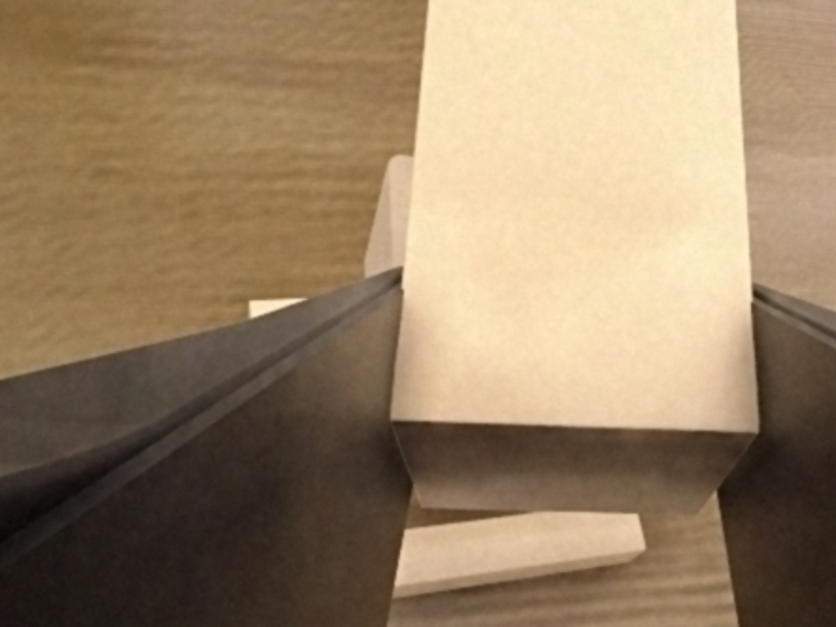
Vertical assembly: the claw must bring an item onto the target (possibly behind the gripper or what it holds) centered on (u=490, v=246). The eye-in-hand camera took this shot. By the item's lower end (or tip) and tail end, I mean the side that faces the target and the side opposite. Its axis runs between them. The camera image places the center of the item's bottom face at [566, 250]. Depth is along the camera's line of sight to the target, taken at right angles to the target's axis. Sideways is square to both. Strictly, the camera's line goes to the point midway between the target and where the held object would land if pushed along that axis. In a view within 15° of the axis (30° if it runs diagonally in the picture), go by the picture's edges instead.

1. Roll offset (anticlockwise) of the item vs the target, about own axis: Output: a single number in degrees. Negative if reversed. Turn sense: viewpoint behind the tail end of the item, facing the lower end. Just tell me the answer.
-7
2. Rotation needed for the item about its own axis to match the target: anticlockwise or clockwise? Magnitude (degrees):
7° anticlockwise
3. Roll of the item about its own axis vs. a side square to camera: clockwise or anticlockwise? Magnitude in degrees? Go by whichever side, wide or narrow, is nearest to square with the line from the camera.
4° anticlockwise
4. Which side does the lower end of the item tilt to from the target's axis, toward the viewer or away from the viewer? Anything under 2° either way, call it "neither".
Away
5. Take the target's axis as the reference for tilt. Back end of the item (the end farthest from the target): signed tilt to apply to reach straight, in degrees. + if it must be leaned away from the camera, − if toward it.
9°
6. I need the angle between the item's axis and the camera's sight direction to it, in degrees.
28
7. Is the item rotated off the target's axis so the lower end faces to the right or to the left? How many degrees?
12° right
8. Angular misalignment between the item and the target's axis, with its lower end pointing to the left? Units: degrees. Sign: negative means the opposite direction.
-12
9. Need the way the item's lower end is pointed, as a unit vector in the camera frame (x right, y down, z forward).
[-0.07, 0.39, 0.92]
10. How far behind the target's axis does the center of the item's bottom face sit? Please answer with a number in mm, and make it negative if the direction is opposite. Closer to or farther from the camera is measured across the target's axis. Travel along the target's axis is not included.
-13
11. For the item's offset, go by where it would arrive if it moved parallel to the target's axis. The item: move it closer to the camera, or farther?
Farther
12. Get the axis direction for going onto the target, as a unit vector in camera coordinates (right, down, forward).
[-0.31, 0.43, 0.85]
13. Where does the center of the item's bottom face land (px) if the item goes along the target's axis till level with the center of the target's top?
[511, 346]
